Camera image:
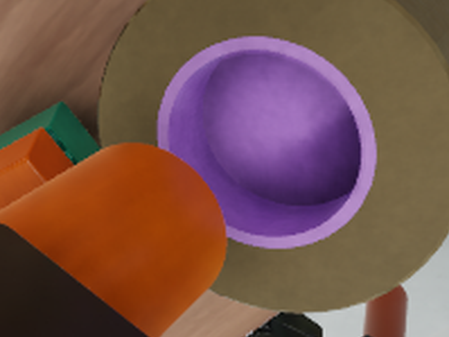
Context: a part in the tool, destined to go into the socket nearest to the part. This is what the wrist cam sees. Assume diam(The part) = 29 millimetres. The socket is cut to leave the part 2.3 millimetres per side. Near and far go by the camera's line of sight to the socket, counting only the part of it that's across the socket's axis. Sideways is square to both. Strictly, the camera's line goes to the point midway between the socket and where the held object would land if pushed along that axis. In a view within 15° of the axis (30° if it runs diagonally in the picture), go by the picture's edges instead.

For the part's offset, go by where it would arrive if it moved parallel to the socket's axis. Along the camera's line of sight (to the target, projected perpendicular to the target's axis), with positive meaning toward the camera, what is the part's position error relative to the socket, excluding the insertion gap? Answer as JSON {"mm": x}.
{"mm": -14.6}

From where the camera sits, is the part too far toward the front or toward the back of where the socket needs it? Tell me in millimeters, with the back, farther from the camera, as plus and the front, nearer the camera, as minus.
+14.6 mm

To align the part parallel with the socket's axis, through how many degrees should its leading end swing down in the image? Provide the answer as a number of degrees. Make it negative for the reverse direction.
-0.6

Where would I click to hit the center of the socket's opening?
(257, 146)

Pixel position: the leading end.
(145, 224)

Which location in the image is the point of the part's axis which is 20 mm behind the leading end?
(82, 273)

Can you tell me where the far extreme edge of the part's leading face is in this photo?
(95, 266)

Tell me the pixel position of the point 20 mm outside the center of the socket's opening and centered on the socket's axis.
(208, 187)

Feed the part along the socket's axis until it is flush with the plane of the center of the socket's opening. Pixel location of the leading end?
(194, 184)

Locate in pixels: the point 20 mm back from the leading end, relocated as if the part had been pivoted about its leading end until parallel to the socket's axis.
(83, 274)
